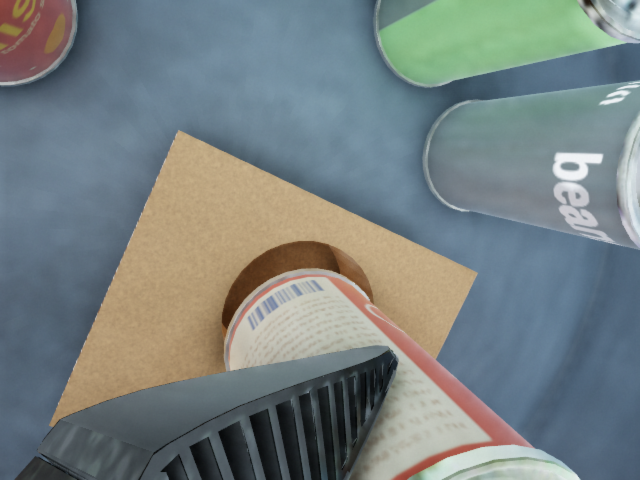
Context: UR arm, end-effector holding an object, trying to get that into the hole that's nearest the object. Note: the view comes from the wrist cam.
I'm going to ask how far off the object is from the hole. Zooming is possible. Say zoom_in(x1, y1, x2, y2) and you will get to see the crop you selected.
zoom_in(140, 150, 470, 480)
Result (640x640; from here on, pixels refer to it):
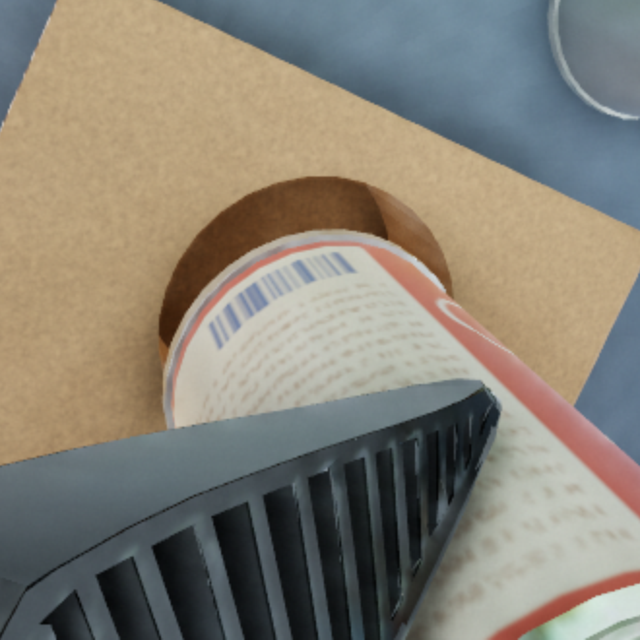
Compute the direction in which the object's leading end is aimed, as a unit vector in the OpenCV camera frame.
[-0.32, -0.25, 0.92]
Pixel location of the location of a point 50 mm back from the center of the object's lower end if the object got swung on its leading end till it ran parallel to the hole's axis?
x=433, y=550
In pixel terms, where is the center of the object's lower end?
x=316, y=374
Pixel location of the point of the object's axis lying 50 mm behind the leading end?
x=439, y=569
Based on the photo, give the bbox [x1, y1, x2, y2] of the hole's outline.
[158, 176, 453, 465]
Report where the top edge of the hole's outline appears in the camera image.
x=312, y=176
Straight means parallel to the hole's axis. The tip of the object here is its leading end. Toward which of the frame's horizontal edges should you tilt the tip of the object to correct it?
Toward the bottom edge
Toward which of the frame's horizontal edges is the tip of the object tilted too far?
Toward the top edge
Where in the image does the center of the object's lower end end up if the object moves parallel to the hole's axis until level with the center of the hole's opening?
x=308, y=360
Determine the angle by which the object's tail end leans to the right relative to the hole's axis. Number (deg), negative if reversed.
1
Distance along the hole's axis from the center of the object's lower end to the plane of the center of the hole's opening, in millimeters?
5.8 mm
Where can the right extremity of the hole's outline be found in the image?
x=454, y=309
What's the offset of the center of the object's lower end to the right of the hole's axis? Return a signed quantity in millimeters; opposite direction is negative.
-1.0
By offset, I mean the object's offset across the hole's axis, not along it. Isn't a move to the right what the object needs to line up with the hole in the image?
Yes
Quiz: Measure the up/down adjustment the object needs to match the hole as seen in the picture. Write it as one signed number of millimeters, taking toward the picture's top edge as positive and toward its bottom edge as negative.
+6.3 mm
